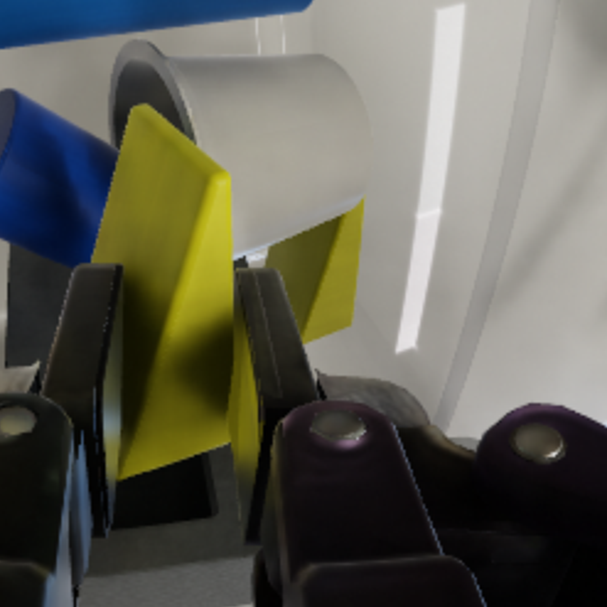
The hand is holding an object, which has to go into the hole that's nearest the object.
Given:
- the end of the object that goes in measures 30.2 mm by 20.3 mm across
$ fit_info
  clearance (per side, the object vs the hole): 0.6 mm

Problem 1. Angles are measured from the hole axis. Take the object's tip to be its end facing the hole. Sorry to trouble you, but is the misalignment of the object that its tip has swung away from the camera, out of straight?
No
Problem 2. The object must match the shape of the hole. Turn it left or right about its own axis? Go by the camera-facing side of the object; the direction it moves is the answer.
left
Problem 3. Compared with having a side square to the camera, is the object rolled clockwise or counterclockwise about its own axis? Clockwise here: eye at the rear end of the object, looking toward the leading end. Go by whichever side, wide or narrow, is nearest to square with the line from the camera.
counterclockwise
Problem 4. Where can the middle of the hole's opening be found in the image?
(147, 448)
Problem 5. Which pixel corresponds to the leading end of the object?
(142, 404)
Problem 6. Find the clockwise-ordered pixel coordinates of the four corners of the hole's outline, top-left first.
(83, 385), (193, 371), (220, 515), (94, 532)
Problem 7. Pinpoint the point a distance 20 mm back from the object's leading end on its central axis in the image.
(130, 310)
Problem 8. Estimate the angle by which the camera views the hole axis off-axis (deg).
27
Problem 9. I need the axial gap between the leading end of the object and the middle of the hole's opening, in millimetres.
16.3
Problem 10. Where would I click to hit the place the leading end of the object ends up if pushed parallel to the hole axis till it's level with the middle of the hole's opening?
(150, 446)
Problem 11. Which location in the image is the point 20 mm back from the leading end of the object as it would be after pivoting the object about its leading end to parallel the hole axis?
(130, 337)
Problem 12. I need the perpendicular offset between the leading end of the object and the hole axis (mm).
0.7
